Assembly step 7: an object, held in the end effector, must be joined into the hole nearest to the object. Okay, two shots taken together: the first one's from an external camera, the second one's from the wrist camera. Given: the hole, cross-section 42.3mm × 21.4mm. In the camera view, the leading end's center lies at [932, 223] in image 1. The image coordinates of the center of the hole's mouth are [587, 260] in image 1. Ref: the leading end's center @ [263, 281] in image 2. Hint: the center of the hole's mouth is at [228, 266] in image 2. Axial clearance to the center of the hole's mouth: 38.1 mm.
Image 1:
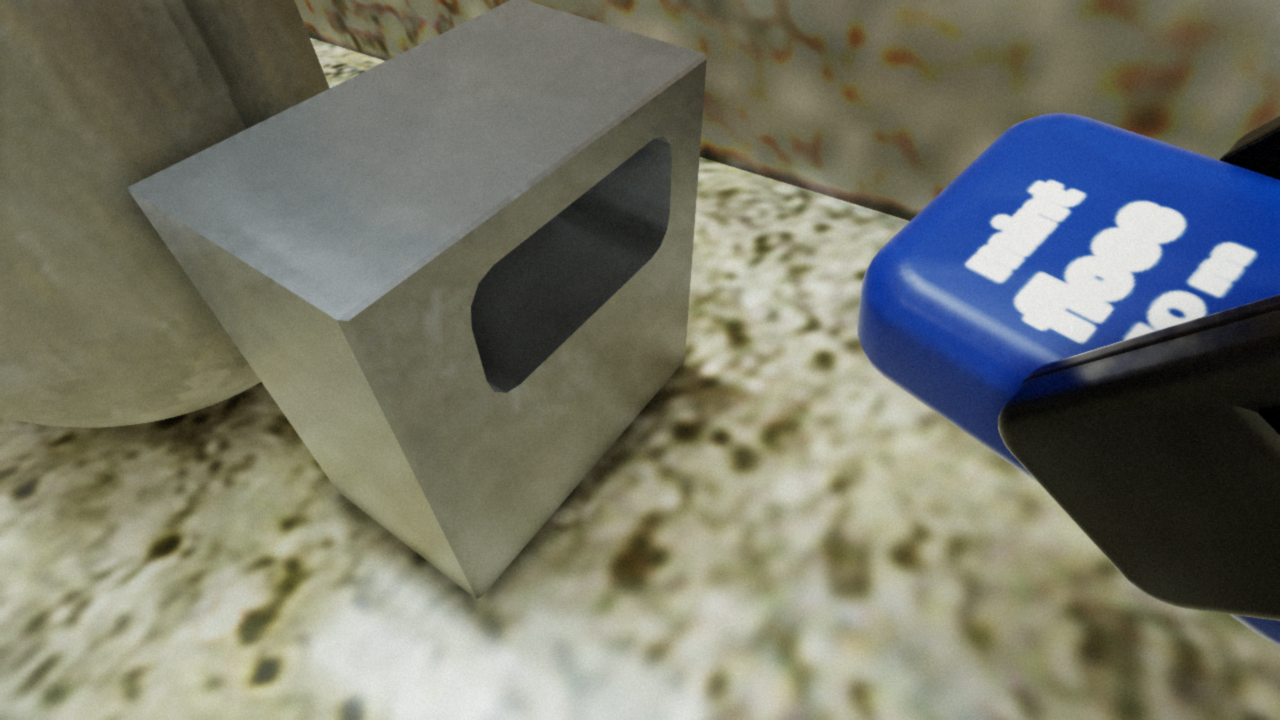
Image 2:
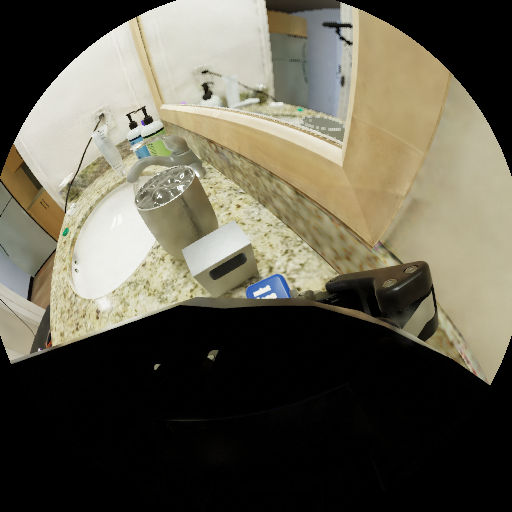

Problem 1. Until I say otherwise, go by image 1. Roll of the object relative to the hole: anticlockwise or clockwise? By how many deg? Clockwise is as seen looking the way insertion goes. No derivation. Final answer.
13° anticlockwise
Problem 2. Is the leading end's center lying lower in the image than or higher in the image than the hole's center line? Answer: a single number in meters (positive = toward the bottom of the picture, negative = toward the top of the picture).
-0.021
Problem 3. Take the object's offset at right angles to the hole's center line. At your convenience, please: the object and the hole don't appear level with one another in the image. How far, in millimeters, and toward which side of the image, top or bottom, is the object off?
Toward the top, 21 mm
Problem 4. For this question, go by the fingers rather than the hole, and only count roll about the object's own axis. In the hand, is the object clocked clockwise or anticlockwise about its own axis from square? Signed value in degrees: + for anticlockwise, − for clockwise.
2
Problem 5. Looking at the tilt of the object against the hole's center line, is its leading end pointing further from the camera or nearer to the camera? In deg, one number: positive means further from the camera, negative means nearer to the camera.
12
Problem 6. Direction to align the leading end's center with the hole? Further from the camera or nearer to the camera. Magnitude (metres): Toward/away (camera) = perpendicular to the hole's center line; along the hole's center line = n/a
0.008 m nearer
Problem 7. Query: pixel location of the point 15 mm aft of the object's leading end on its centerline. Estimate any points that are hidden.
[1055, 283]
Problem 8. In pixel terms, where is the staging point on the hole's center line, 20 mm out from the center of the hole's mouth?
[711, 319]
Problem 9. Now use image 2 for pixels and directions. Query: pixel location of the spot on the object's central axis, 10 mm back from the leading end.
[267, 291]
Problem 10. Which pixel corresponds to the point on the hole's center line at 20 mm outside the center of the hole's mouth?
[237, 282]
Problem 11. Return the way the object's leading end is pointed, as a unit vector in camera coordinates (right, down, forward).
[-0.29, -0.78, 0.55]
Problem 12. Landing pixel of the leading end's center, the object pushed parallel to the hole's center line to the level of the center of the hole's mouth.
[243, 251]
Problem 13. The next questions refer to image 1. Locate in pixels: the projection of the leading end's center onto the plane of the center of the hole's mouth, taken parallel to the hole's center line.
[667, 128]
